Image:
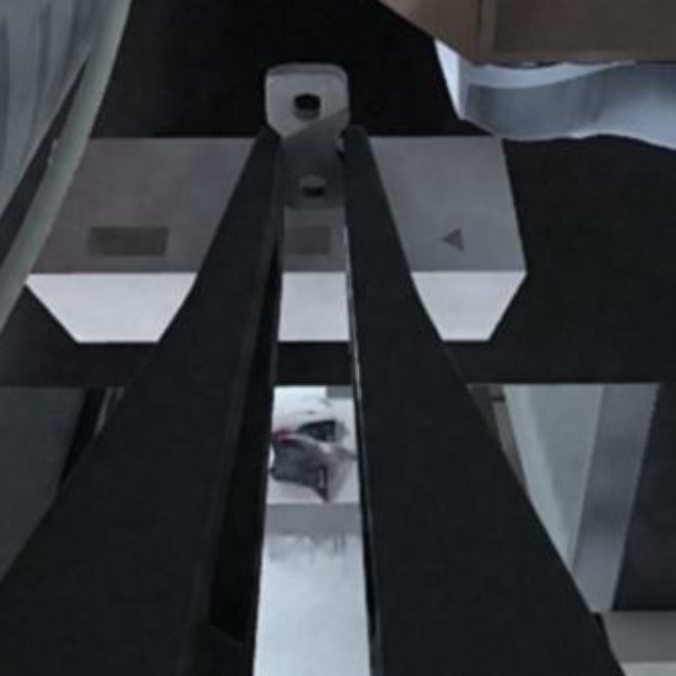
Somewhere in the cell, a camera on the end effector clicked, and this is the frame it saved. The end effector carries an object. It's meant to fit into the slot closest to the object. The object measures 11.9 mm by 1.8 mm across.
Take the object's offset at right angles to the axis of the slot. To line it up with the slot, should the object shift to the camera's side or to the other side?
the other side

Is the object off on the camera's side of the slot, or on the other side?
the camera's side

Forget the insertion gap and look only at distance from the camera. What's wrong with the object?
Too close to the camera.

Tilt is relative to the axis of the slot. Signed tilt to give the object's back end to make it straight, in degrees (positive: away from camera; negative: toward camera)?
-4°

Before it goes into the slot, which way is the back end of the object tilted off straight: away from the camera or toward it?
The back end is tilted 4° away from the camera.

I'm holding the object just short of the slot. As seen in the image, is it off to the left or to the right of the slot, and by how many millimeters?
To the right, 5 mm

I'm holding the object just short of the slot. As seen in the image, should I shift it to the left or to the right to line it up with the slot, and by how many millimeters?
To the left, 5 mm

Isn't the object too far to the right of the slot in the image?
Yes
